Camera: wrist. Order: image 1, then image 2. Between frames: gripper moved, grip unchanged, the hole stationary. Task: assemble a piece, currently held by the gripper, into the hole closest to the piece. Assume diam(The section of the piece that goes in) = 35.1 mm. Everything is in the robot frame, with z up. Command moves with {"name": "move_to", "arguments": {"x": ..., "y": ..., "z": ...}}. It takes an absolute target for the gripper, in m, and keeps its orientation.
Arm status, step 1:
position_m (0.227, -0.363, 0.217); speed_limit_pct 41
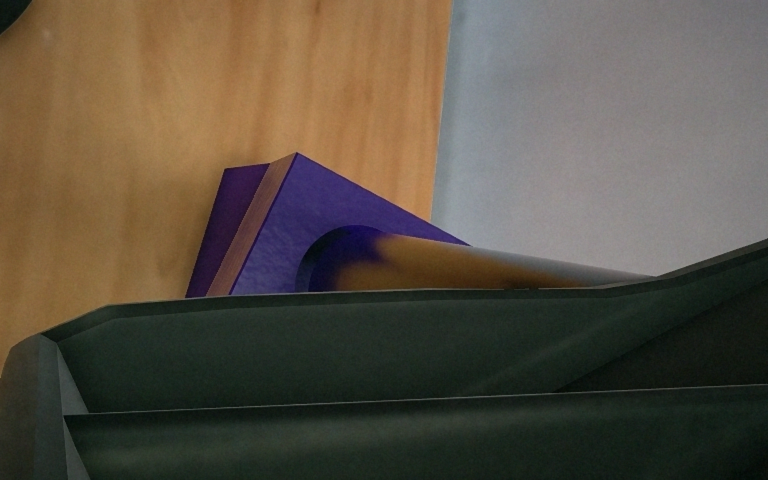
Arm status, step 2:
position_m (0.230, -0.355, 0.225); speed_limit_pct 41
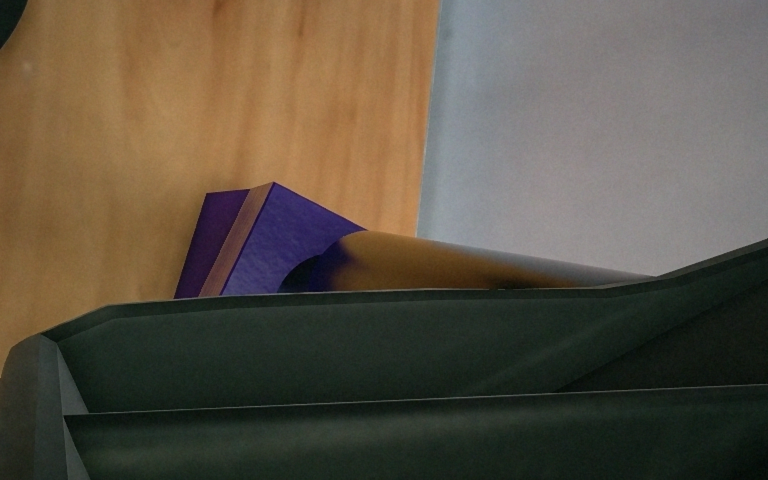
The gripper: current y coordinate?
-0.355 m
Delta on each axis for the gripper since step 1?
(0.003, 0.008, 0.008)
